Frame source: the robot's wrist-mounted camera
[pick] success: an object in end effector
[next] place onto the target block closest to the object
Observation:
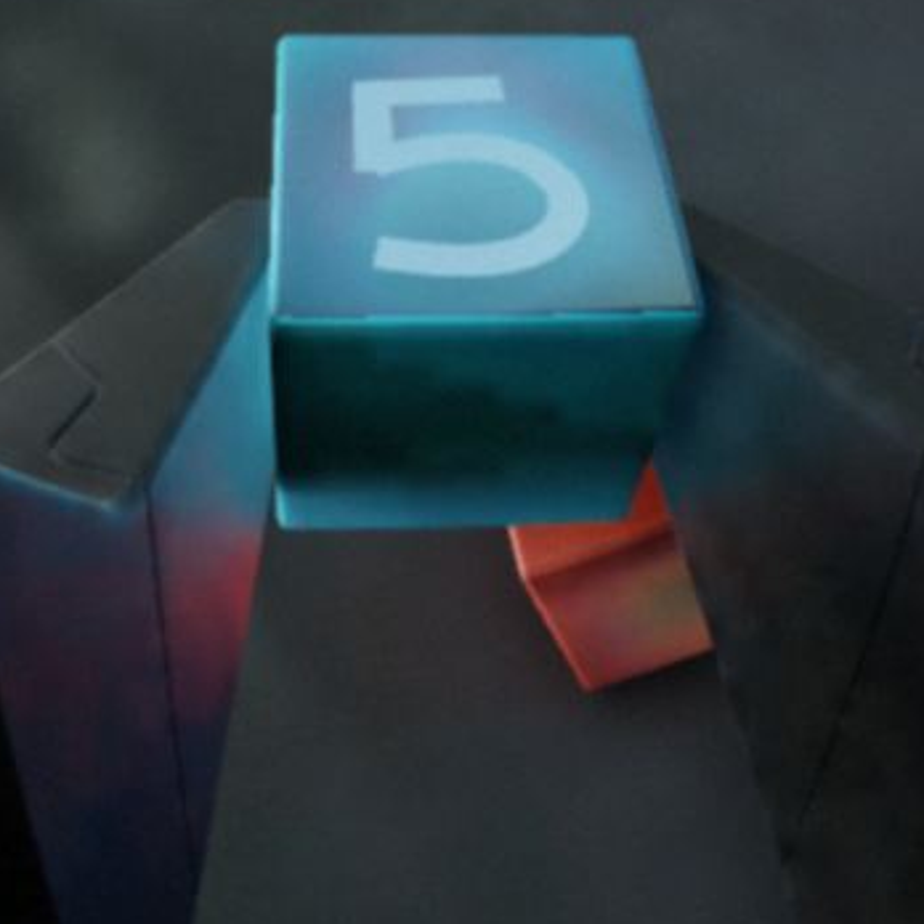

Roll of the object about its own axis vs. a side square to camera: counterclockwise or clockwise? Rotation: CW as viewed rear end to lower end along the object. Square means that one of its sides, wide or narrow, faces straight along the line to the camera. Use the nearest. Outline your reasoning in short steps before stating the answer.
Across its lower end, its midline runs from (281, 388) to (605, 383)
Square to the camera, that would run from (284, 366) to (606, 405)
So it's rolled about 10° counterclockwise
Answer: Counterclockwise

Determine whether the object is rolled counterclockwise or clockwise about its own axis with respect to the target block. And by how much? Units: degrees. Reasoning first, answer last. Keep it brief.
Across its lower end, its midline runs from (281, 388) to (605, 383)
Matched to the target block, that would run from (282, 405) to (601, 366)
So it's rolled about 7° clockwise
Answer: 7° clockwise

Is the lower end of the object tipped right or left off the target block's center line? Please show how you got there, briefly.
Lower end at (445, 387)
20 mm back along its center line: (464, 246)
If it were straight, that would be at (373, 247)
The difference has a component of 84.6 px right
At about 12.43 px/mm, that's 84.6 / 12.43 = 6.8 mm
Its rear end leans asin(6.8 / 20) = 20° that way, so its lower end points left
Answer: Left

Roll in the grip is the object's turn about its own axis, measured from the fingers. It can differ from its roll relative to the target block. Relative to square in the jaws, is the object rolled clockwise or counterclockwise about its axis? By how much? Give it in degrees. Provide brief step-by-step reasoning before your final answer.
Across its lower end, its midline runs from (281, 388) to (605, 383)
Square in the fingers, that would run from (281, 389) to (605, 382)
So it's rolled about 0°
Answer: 0°

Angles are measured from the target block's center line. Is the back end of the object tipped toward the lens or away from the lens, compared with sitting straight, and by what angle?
Toward the lens, 8°

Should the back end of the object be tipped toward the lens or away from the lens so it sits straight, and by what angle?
Away from the lens, 8°
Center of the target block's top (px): (631, 402)
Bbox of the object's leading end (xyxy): [278, 261, 628, 531]
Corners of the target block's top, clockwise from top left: (459, 343), (724, 244), (830, 466), (518, 580)
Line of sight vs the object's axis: 35°
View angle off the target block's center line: 36°
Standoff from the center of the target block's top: 12.7 mm
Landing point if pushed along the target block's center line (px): (482, 459)
